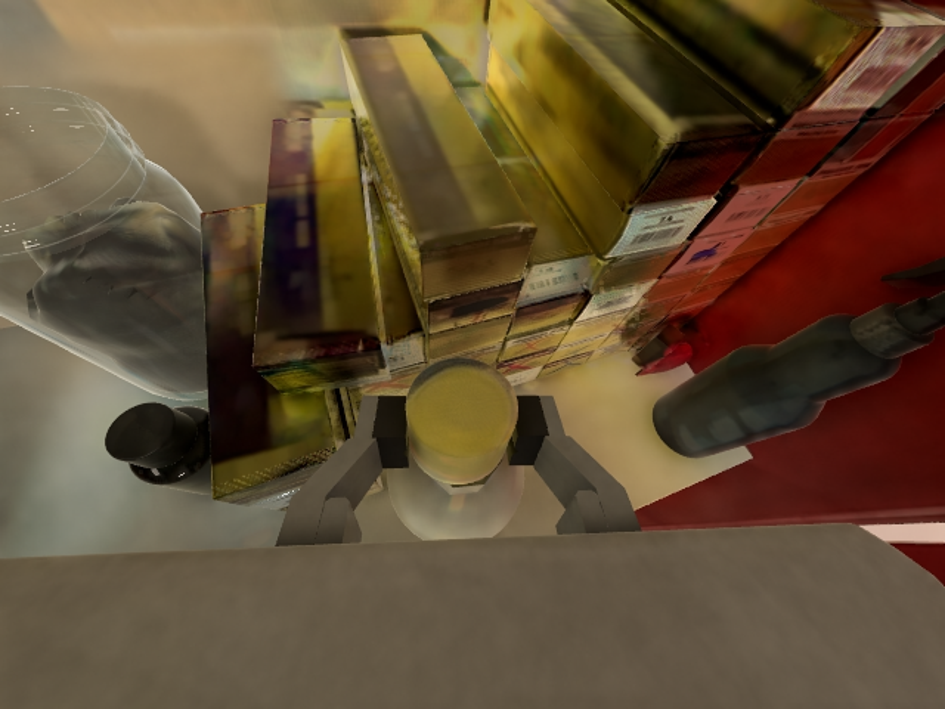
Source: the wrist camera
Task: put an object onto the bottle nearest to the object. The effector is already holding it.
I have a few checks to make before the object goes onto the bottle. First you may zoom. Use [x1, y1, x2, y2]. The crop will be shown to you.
[360, 380, 530, 550]
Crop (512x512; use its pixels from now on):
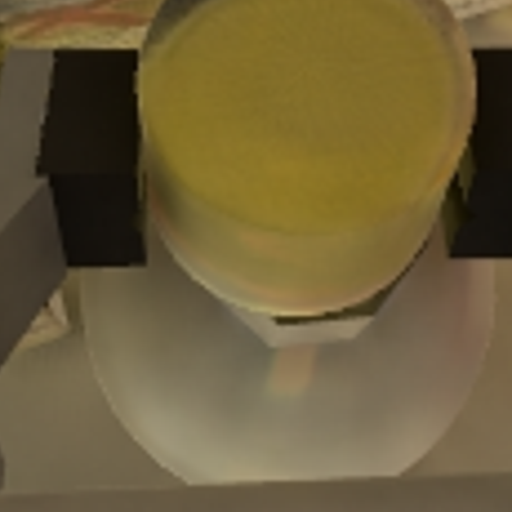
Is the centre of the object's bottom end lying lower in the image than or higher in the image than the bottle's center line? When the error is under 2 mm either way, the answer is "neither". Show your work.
Lower end at (294, 171), bottle at (315, 206)
Gap along the axis ≈ 5.7 mm
Pushed straight on, it lands at (291, 184)
Its miss has a component of 21.9 px toward the top of the picture
Scale that way ≈ 8.3 px/mm
Offset = 21.9 / 8.3 = 2.6 mm
=> Higher
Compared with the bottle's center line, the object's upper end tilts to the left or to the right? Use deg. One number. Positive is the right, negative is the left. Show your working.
Lower end at (294, 171)
20 mm back along its center line: (305, 88)
If it were straight, that would be at (306, 118)
The difference has a component of 1.4 px to the left
At about 9.93 px/mm, that's 1.4 / 9.93 = 0.1 mm
Its upper end leans asin(0.1 / 20) = 0° that way
=> 0
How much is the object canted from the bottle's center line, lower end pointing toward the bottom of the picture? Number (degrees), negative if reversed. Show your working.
Lower end at (294, 171)
20 mm back along its center line: (305, 88)
If it were straight, that would be at (306, 118)
The difference has a component of 31.1 px toward the top of the picture
At about 9.57 px/mm, that's 31.1 / 9.57 = 3.2 mm
Its upper end leans asin(3.2 / 20) = 9° that way, so its lower end points toward the bottom of the picture
=> 9
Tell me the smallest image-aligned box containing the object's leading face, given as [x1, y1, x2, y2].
[147, 46, 436, 319]
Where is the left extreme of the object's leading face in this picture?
(147, 168)
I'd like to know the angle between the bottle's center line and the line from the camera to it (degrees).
14°
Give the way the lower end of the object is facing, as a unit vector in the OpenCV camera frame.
[-0.09, 0.61, 0.79]
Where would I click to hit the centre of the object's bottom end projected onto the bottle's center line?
(319, 195)
